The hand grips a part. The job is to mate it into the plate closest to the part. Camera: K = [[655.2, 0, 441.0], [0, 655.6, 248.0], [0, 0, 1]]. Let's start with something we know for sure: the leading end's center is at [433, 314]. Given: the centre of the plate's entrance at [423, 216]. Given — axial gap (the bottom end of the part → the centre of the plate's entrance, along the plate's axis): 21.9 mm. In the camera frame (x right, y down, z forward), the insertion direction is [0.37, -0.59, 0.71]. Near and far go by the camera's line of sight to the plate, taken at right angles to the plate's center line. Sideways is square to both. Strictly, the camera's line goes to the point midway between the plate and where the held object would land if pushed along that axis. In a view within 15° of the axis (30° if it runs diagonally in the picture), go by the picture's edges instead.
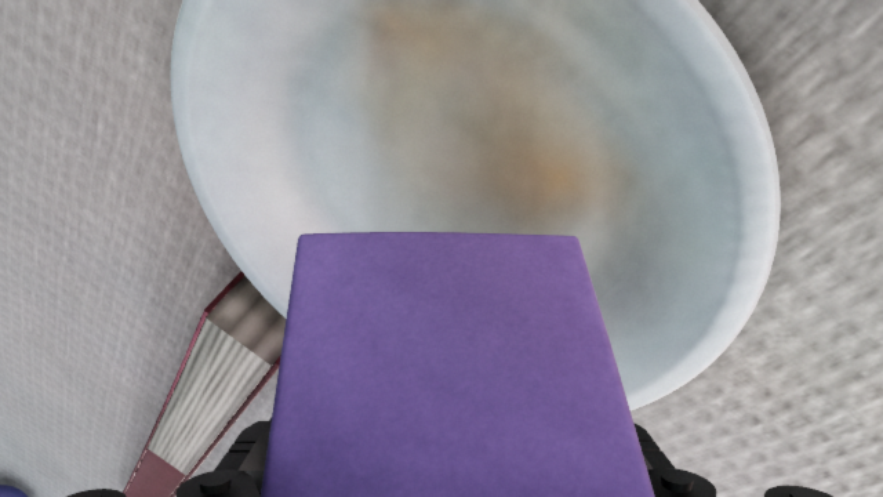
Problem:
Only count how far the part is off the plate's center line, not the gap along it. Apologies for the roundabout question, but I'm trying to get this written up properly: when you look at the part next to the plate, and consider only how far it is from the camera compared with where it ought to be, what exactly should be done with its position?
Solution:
Move it closer to the camera
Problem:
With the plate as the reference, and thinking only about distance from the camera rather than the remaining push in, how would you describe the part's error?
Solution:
Further from the camera than the target
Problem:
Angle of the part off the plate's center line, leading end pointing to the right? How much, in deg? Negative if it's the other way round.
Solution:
-26
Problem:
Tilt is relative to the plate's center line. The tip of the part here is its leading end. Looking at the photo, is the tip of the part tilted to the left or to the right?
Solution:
To the left.
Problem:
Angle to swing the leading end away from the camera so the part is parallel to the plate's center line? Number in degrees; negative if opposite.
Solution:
1
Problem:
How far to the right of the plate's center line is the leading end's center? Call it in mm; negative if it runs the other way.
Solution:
16.5
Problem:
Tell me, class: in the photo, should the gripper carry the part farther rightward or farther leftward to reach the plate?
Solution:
It should carry it farther leftward.
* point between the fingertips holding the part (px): [443, 443]
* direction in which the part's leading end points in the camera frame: [-0.03, -0.78, 0.63]
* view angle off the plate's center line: 43 deg
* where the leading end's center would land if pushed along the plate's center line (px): [462, 263]
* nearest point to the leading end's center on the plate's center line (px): [389, 264]
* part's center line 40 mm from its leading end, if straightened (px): [364, 434]
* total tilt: 26 deg
